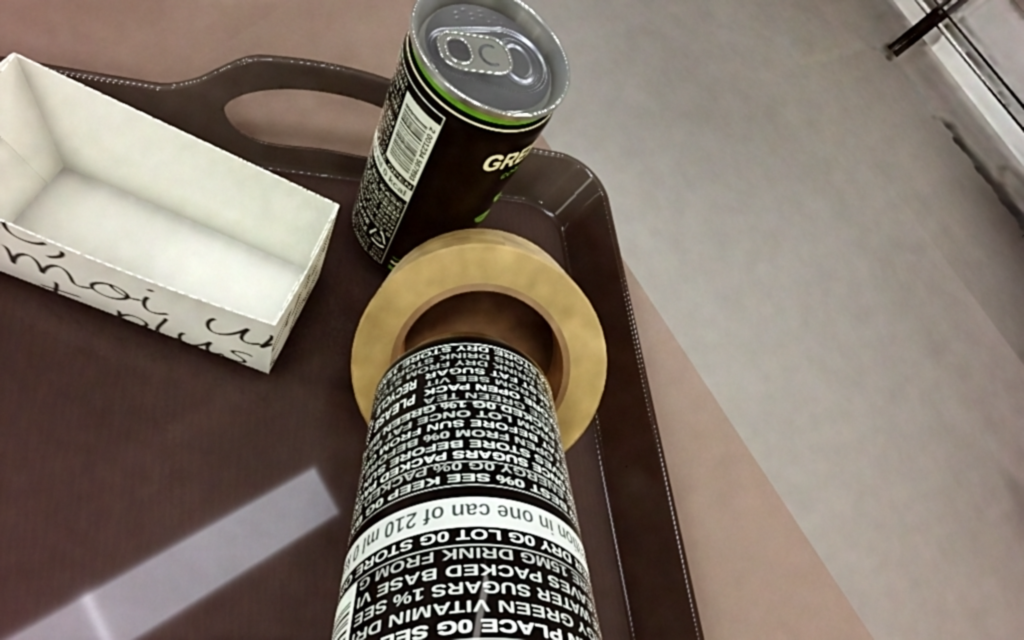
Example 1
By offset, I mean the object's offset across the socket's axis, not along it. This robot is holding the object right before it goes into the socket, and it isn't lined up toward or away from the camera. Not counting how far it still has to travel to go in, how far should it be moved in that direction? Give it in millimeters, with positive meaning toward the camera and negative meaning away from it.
+1 mm
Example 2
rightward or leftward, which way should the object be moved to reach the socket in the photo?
rightward
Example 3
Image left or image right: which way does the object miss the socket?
Image left
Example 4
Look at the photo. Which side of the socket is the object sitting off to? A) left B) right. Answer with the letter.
A
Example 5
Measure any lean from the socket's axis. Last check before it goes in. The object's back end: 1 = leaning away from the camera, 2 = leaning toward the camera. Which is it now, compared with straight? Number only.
1
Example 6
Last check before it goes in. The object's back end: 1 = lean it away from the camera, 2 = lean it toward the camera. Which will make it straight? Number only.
2
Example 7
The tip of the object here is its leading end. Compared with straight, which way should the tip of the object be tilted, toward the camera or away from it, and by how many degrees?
Away from the camera, 19°
